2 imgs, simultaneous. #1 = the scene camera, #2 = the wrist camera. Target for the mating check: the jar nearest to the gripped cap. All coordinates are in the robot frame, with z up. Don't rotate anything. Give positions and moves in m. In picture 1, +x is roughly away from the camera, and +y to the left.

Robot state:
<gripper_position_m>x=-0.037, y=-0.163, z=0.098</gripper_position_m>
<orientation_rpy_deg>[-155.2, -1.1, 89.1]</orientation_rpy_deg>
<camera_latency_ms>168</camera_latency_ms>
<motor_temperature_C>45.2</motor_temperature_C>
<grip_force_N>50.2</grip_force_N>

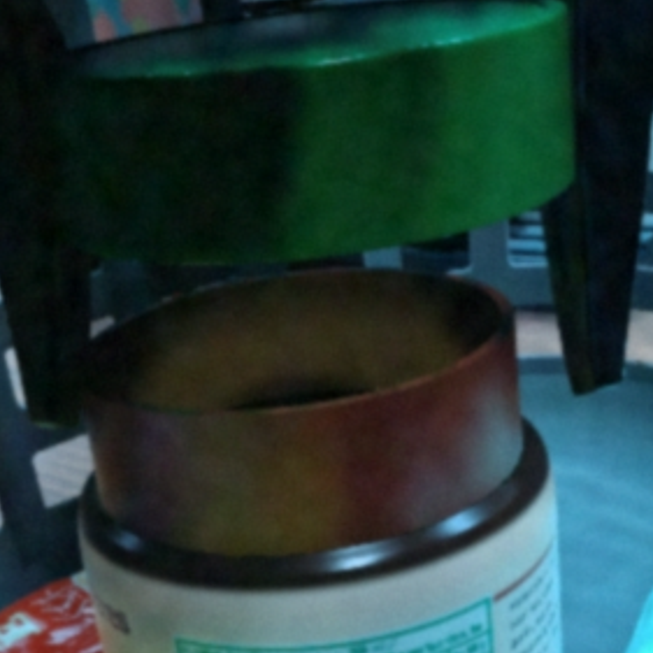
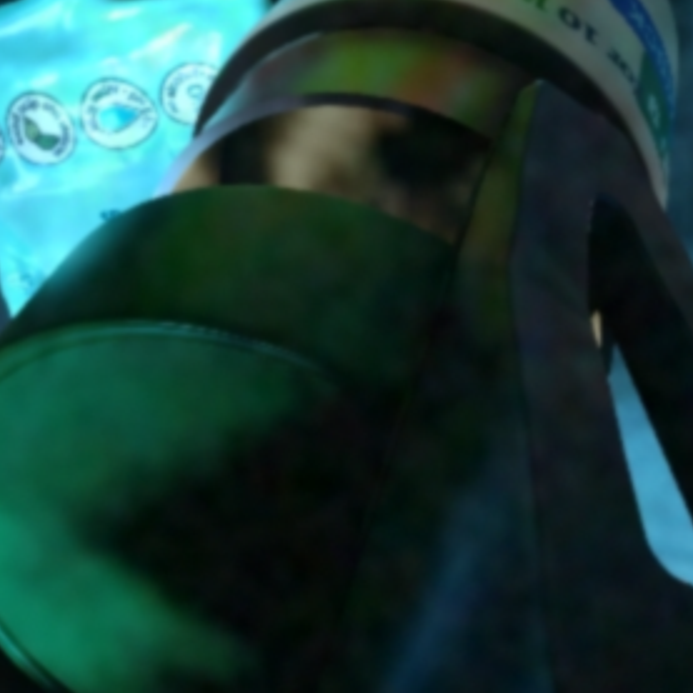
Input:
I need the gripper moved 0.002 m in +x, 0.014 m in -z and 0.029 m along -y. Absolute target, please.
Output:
x=-0.035, y=-0.192, z=0.084
